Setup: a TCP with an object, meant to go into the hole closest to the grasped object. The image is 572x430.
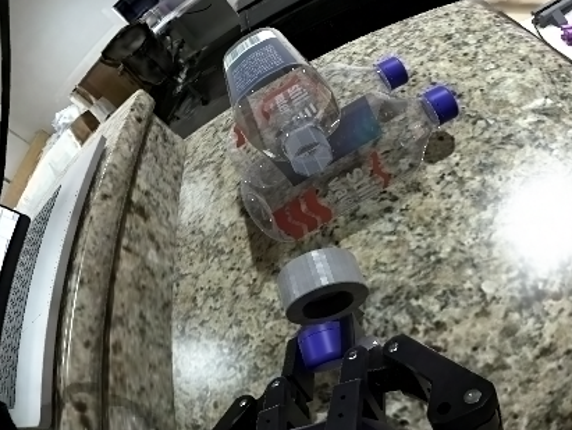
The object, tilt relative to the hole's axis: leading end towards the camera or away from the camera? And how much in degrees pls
0.2° towards
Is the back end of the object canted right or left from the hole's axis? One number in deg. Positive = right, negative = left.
0.1
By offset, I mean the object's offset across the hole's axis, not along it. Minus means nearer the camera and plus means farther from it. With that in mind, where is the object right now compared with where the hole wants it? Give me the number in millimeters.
+6 mm
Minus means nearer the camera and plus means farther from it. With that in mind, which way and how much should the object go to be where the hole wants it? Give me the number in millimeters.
-6 mm
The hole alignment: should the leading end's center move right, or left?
right
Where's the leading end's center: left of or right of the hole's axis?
left
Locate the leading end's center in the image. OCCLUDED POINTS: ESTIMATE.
(321, 332)
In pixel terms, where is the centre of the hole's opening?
(328, 305)
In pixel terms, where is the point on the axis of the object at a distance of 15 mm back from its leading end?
(329, 356)
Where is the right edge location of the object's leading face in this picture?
(345, 325)
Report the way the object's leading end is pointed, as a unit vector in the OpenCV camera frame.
[-0.29, -0.79, 0.53]
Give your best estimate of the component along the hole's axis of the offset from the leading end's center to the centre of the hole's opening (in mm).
13
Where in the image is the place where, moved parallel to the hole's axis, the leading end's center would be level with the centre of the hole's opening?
(315, 314)
